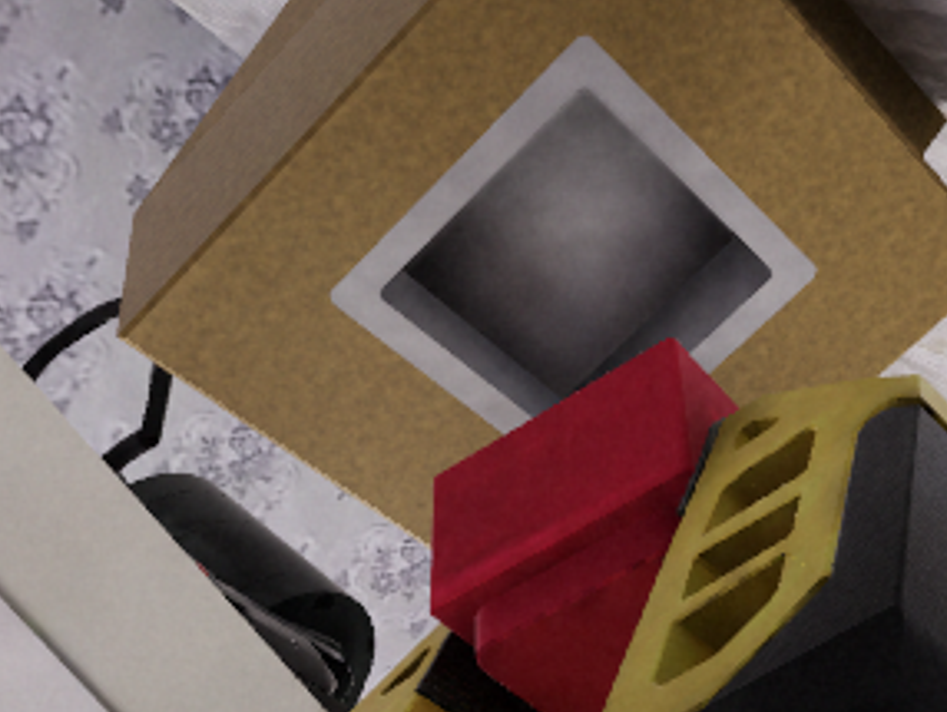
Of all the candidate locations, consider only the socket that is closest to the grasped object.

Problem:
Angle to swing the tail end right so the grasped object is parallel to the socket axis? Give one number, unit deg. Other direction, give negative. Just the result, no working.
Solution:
+10
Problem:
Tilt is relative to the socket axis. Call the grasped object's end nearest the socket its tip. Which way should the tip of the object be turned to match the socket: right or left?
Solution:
Left
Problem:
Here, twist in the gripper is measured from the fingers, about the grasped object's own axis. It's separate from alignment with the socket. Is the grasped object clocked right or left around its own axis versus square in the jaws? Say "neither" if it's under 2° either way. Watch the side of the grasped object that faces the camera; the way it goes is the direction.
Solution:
right
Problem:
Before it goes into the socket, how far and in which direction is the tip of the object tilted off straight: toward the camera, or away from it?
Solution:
9° toward the camera
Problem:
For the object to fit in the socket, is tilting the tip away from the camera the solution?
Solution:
Yes
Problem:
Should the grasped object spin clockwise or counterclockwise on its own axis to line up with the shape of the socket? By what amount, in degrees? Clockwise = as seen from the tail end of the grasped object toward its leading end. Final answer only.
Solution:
counterclockwise, 6°
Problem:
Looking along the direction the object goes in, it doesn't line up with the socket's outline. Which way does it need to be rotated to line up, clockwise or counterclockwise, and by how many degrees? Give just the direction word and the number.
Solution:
counterclockwise 6
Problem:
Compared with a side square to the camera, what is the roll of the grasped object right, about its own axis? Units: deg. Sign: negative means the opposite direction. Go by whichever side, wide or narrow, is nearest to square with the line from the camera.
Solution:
-32
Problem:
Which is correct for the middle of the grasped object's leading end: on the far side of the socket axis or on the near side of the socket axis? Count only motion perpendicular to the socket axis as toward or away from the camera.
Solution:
far side
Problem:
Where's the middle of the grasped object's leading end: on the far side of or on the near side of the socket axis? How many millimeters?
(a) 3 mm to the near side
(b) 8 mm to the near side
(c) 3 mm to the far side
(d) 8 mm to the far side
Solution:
d
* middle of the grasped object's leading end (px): x=636, y=492
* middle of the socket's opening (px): x=581, y=284
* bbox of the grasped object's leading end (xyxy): [429, 334, 831, 622]
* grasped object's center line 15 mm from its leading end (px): x=645, y=595
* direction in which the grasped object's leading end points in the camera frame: [-0.10, -0.75, 0.66]
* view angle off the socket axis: 28°
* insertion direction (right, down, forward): [-0.23, -0.59, 0.77]
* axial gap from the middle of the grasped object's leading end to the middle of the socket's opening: 35 mm
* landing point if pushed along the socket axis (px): x=582, y=342
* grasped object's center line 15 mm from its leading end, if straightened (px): x=664, y=573
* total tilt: 13°
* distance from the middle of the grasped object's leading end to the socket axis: 8 mm
